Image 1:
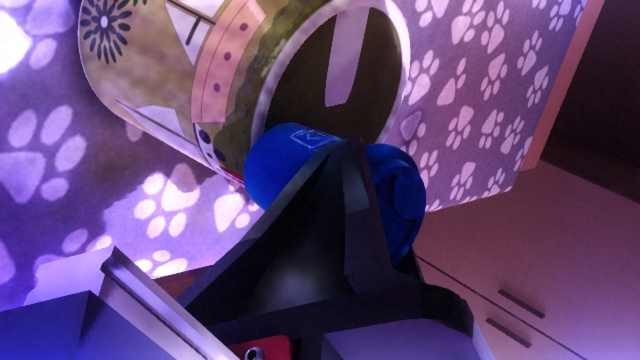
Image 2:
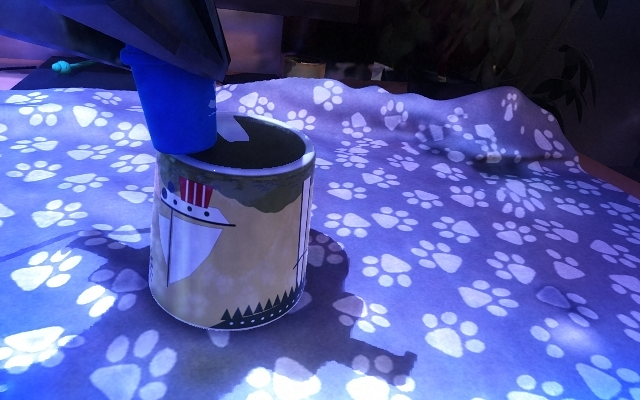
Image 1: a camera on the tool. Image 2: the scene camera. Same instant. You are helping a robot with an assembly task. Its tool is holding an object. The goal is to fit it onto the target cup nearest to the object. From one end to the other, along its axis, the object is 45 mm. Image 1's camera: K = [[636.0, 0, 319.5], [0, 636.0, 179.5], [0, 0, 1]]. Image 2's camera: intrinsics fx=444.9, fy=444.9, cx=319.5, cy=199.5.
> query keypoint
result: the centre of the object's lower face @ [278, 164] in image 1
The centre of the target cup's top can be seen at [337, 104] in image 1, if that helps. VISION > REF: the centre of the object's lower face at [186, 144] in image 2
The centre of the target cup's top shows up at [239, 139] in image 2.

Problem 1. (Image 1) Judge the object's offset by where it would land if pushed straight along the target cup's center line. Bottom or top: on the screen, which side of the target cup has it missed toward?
bottom
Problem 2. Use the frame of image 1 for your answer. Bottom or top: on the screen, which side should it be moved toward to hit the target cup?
top
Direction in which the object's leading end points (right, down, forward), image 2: [0.01, 0.89, 0.45]
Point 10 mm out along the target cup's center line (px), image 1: [360, 115]
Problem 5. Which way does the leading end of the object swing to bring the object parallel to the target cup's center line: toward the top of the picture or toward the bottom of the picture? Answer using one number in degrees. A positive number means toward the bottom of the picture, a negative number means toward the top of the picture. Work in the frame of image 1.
-1
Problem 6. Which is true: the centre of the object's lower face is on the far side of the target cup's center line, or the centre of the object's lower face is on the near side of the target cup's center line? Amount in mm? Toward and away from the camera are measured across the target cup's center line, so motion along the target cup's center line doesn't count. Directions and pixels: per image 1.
Near side, 18 mm
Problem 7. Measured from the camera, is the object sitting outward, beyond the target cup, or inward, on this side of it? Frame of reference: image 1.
Inward
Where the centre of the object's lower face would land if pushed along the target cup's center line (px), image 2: [186, 154]
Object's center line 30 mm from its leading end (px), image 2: [175, 74]
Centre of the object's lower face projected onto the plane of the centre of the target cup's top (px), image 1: [268, 158]
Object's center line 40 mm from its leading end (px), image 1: [370, 217]
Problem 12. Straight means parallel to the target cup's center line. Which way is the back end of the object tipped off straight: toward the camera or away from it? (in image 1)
The back end is tipped toward the camera.
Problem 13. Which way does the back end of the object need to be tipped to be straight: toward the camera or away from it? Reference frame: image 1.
The back end needs to be tipped away from the camera.
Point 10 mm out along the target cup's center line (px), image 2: [239, 120]
